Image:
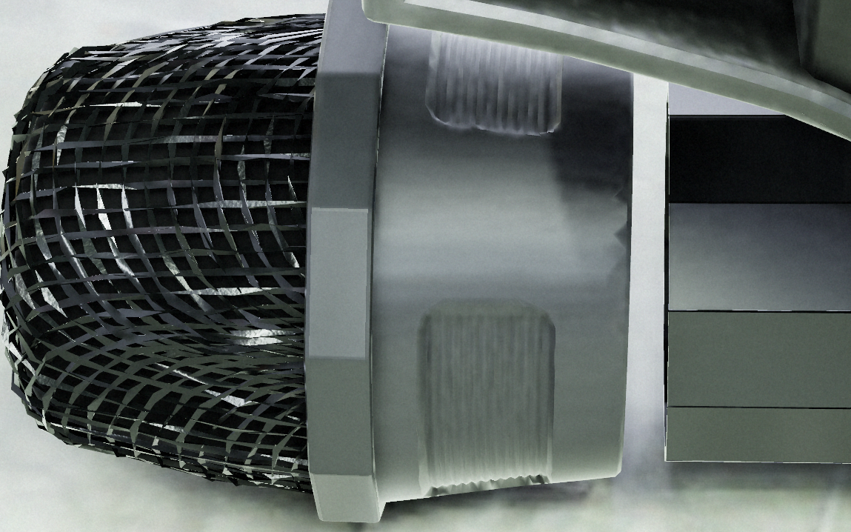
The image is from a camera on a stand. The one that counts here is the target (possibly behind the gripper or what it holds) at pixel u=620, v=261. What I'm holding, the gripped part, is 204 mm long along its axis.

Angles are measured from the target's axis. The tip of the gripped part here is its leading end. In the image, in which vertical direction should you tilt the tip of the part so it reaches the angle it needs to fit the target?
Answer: Up

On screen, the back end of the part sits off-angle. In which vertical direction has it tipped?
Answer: Up

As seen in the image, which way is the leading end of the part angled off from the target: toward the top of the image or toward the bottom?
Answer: bottom

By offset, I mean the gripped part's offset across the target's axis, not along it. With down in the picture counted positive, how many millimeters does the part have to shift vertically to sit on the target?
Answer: -0.7 mm

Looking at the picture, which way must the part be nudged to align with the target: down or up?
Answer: Up
